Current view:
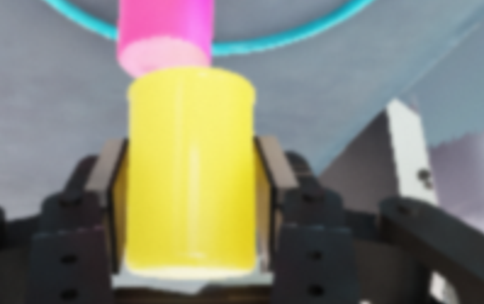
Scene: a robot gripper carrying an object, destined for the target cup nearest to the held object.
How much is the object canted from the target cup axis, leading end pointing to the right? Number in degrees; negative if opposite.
-1
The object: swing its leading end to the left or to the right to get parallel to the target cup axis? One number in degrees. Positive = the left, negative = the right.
-1
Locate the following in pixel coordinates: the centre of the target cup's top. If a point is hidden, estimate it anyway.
[164, 64]
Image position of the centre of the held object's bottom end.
[191, 94]
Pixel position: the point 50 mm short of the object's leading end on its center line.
[190, 268]
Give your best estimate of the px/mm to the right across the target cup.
3.3
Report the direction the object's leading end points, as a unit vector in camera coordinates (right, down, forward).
[0.00, -0.93, 0.36]
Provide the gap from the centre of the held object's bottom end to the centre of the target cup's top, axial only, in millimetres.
9 mm
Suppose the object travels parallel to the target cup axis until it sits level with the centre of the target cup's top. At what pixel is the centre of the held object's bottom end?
[191, 67]
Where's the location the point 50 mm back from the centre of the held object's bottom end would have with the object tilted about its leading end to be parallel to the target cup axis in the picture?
[189, 266]
